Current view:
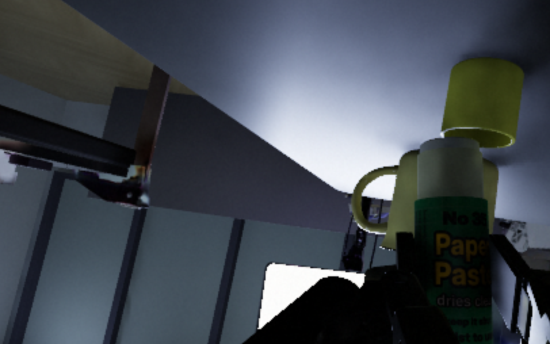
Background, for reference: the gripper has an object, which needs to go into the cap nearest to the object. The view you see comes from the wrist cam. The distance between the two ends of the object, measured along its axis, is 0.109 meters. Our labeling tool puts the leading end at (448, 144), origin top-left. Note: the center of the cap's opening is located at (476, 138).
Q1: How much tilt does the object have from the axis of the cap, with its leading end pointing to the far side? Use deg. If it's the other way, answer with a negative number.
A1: 2

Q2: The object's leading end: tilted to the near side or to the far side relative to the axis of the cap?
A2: Far side

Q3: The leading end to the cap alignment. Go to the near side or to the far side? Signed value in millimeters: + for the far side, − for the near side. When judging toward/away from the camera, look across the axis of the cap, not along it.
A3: -0.5

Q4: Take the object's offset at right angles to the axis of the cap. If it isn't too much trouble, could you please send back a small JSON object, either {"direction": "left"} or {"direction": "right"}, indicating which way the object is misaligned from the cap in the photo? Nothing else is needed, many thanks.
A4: {"direction": "left"}

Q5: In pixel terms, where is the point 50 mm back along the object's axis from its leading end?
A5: (451, 263)

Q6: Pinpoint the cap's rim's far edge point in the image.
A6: (474, 146)

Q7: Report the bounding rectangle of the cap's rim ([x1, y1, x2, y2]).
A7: [443, 128, 511, 147]

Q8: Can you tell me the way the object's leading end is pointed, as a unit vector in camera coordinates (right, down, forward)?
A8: [0.02, -0.98, 0.18]

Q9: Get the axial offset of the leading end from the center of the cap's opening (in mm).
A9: 4.0 mm

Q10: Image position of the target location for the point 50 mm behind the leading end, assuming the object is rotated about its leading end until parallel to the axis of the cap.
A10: (430, 261)

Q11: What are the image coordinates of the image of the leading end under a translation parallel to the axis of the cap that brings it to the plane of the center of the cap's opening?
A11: (450, 135)

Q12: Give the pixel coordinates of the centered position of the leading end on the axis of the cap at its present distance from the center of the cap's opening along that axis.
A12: (475, 147)
